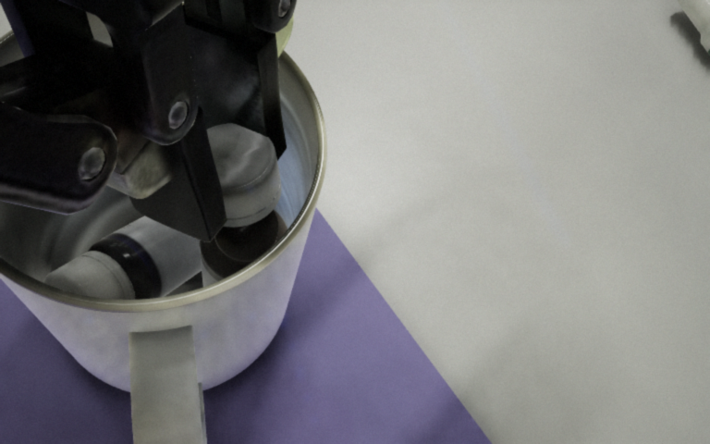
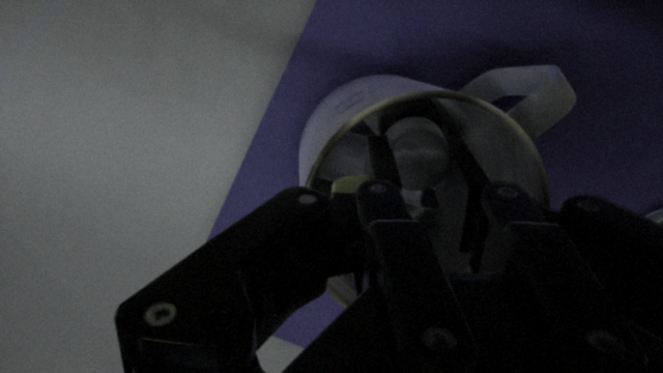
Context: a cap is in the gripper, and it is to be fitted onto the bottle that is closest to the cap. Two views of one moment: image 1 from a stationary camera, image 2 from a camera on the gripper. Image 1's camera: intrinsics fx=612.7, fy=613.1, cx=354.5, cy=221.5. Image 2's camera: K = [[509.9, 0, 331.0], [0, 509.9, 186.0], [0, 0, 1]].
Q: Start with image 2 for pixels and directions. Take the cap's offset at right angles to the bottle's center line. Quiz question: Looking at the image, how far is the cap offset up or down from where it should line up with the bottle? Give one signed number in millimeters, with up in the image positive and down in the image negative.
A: -4.7 mm
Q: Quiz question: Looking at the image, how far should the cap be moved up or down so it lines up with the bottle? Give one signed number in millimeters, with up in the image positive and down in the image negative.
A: +4.7 mm
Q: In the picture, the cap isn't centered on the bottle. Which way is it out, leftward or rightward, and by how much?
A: Leftward, 3.2 mm
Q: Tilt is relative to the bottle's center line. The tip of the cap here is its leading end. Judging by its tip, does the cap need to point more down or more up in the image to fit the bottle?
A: down
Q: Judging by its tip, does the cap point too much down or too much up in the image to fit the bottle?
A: up
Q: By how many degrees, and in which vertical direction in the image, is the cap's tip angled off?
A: 13° up
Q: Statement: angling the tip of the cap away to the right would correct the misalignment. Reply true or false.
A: false
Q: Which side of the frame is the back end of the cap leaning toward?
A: Left
